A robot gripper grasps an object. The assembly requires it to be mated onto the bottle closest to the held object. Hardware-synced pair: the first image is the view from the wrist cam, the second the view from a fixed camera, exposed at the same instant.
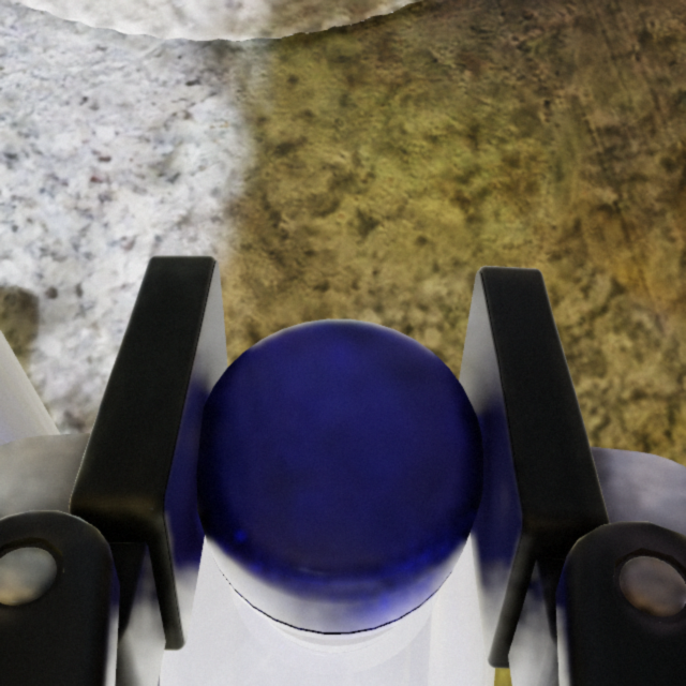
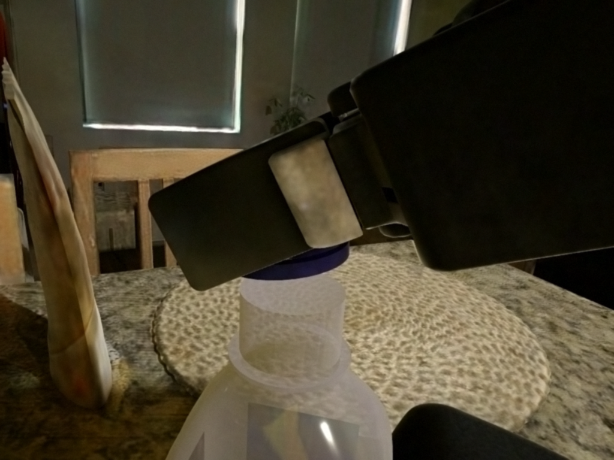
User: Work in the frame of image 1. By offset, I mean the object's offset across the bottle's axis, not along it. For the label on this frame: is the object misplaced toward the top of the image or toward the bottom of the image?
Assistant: Top
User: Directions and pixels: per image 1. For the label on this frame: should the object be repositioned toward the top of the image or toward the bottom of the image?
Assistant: Bottom
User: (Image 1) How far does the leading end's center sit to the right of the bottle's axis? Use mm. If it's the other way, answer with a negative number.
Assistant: +0.1
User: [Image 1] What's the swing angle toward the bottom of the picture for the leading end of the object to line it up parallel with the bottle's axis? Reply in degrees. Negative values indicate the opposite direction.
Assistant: -8
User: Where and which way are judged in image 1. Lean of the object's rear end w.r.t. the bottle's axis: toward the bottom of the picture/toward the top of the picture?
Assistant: Up
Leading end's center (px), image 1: [336, 504]
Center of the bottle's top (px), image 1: [335, 536]
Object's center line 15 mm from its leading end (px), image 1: [337, 457]
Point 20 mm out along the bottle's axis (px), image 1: [336, 507]
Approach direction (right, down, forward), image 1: [-0.01, 0.37, 0.93]
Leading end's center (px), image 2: [285, 254]
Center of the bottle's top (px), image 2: [293, 288]
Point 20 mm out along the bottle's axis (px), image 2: [299, 210]
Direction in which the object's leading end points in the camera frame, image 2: [0.05, 0.95, 0.29]
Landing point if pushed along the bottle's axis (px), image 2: [283, 287]
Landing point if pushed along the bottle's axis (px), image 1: [336, 516]
